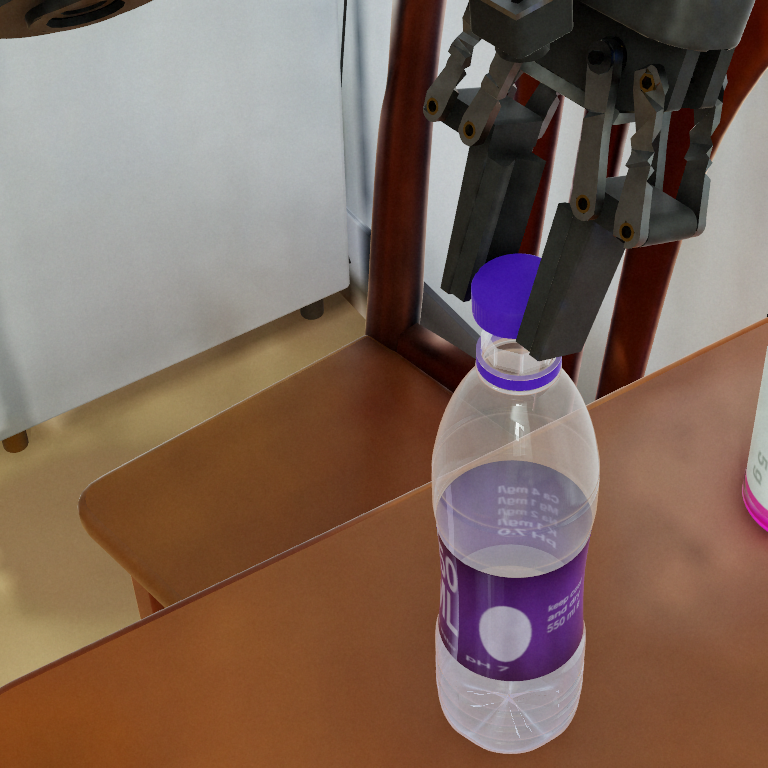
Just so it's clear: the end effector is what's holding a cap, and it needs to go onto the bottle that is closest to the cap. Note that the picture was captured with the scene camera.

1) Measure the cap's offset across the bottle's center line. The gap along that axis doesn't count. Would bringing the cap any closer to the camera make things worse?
No
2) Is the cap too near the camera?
No
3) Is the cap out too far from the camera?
Yes
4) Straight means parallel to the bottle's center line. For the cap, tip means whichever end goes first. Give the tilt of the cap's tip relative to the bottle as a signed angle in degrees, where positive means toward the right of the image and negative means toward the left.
+5.0°
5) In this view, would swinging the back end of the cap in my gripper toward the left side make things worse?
Yes
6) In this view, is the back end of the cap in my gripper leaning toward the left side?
Yes
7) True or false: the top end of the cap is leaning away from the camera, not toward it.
False
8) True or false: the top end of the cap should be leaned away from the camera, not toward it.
True
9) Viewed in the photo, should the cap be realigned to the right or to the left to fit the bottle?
Right
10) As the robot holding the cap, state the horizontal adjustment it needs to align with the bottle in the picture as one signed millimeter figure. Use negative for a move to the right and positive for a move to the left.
-0.9 mm
